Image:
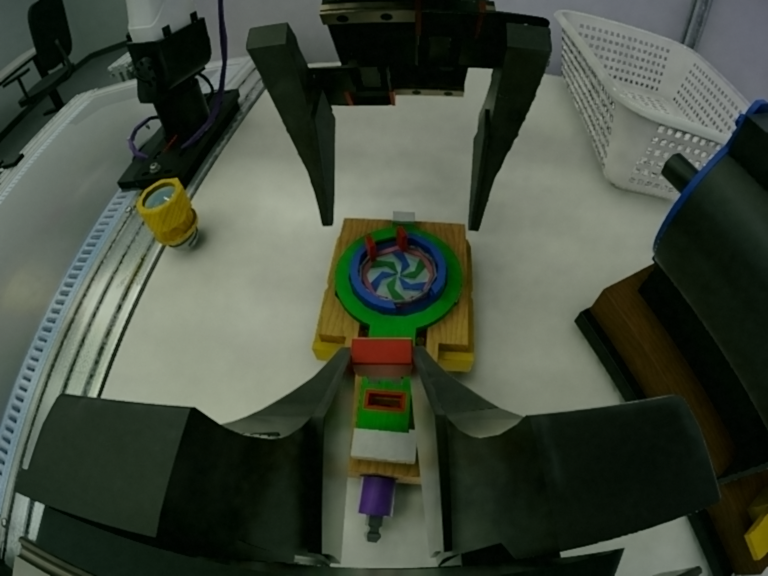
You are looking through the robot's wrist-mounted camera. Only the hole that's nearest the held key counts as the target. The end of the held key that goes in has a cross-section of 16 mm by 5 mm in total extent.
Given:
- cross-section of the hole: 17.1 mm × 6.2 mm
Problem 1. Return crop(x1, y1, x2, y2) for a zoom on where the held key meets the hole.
crop(310, 300, 440, 430)
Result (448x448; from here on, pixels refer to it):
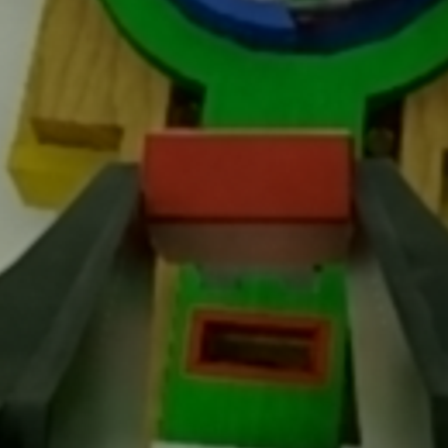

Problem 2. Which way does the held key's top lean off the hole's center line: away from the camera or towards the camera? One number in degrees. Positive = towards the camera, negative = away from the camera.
9.0

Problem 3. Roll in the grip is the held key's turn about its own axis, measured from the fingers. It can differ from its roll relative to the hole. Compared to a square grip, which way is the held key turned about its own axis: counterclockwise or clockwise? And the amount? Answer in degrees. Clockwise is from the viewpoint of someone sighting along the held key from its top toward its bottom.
clockwise, 1.1°

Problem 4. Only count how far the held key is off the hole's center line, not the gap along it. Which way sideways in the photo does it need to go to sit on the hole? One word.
left

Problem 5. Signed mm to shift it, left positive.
1.6 mm

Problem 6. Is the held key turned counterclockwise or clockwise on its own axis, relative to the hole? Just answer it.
counterclockwise

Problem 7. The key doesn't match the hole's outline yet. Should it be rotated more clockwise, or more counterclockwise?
It should be rotated more clockwise.

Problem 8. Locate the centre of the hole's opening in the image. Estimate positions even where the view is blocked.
(258, 346)

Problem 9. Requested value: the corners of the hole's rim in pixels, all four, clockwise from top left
(205, 322), (315, 331), (312, 370), (201, 361)

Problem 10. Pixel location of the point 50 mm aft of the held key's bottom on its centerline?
(248, 180)

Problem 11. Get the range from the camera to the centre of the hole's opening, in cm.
21.4 cm

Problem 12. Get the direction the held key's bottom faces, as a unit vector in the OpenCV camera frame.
[0.03, 0.43, 0.90]

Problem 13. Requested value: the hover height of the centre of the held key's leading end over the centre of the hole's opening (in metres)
0.0292 m

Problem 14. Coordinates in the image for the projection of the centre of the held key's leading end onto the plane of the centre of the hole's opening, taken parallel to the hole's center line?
(268, 344)

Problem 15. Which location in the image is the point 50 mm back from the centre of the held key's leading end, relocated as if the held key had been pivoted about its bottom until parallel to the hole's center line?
(244, 110)
